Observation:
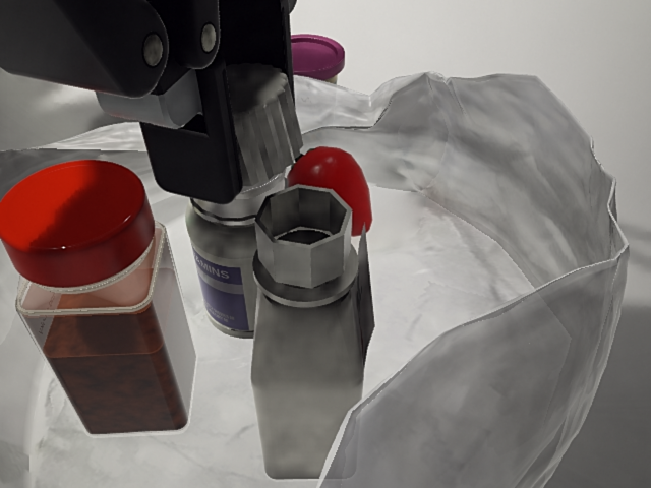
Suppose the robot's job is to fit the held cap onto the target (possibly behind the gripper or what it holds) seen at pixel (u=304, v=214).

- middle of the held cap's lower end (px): (243, 154)
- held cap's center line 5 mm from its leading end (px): (238, 138)
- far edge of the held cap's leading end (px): (244, 125)
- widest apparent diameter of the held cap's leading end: 124 px
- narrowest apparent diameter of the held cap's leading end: 61 px
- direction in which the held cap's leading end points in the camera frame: [0.18, 0.75, 0.63]
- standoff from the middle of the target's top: 0.0166 m
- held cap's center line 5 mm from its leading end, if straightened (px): (241, 138)
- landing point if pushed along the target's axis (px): (248, 201)
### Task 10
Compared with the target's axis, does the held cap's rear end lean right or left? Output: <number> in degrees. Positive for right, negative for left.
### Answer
-9.8
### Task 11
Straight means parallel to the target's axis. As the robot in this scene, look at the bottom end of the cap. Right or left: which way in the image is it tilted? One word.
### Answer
right
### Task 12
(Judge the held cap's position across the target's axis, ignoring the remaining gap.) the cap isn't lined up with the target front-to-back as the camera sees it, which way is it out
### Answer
back, away from the camera
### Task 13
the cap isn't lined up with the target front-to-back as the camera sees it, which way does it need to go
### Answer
forward, toward the camera
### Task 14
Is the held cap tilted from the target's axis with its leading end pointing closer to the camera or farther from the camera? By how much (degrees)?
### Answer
closer, 5.2°
